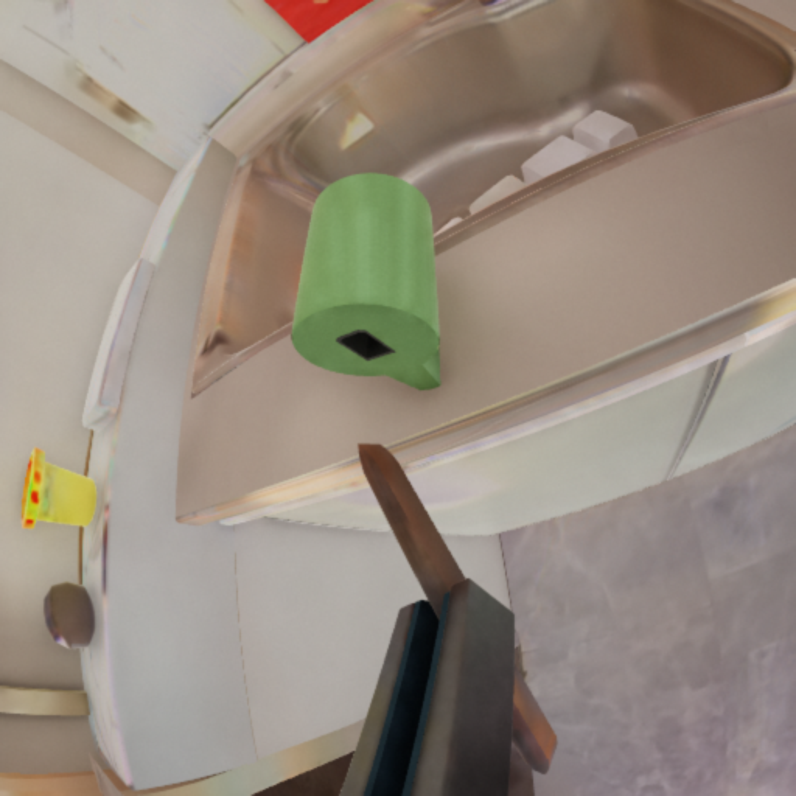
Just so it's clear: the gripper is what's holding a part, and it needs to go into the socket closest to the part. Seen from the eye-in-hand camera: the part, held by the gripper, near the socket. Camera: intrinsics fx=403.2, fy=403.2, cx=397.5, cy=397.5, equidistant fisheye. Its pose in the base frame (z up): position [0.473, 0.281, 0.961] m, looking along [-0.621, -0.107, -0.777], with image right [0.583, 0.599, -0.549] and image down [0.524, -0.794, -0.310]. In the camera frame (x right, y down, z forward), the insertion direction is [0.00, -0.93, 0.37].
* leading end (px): (368, 443)
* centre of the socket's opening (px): (365, 345)
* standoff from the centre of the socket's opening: 38.2 mm
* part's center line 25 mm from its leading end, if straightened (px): (366, 531)

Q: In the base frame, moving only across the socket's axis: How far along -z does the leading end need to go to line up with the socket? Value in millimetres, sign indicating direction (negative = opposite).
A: +7.4

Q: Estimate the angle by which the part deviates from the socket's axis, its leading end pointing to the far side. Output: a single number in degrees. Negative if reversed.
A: +5.0

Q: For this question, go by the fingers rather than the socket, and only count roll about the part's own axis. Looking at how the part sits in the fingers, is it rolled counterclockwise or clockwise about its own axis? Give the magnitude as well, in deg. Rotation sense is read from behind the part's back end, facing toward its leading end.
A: clockwise, 5.3°

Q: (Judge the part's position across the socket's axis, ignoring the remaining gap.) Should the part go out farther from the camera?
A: Yes

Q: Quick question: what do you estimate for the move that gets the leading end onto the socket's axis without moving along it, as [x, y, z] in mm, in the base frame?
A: [-5.9, -6.0, -7.4]

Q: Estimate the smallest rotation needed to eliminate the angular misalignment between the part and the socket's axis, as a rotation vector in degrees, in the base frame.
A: [-9, -9, -24]

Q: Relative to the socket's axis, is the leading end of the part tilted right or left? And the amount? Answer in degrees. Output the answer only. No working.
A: left, 27.1°

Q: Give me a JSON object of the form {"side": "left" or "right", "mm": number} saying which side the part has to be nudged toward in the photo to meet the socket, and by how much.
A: {"side": "left", "mm": 2.0}

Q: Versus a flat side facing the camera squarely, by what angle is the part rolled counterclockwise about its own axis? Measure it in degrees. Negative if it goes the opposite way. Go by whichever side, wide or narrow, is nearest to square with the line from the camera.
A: +29.9
